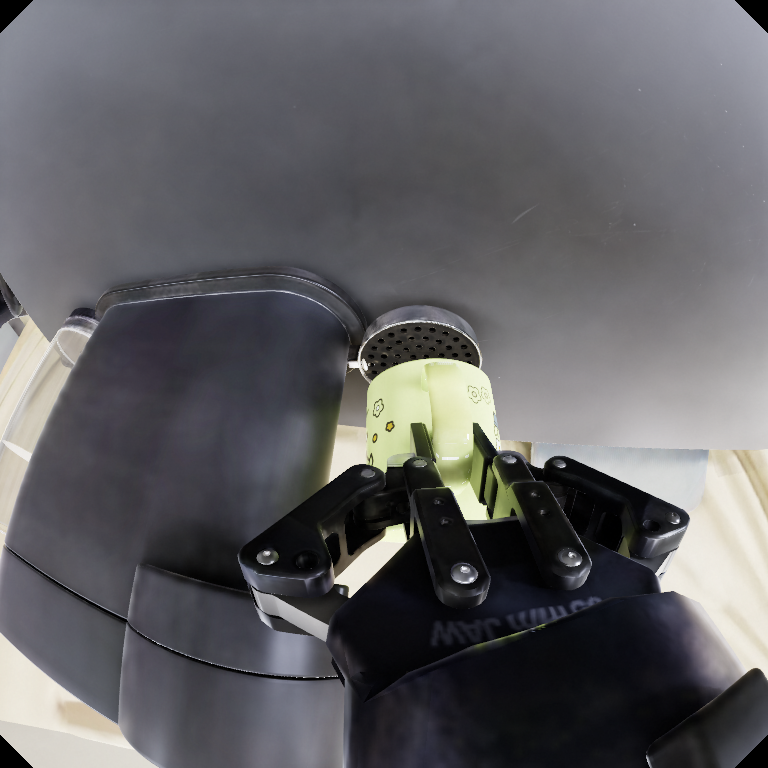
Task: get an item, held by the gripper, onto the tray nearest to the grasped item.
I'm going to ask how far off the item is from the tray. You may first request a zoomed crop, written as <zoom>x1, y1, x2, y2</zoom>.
<zoom>240, 230, 530, 520</zoom>
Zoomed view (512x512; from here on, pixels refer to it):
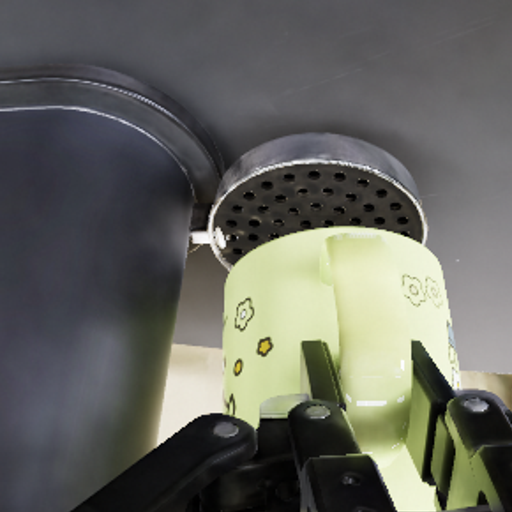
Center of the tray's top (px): x=308, y=239
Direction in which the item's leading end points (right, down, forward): [0.00, -0.86, 0.51]
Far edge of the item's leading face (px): x=330, y=332

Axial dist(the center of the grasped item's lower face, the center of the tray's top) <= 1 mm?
No

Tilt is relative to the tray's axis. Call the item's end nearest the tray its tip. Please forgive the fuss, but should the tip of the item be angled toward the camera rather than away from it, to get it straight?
No

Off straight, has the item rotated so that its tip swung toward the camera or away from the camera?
Toward the camera
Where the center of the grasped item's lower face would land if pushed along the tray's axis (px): x=333, y=238
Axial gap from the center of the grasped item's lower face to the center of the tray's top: 23 mm
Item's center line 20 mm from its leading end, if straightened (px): x=333, y=331

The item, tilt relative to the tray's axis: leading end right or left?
Left

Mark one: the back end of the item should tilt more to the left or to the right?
left
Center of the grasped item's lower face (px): x=333, y=286
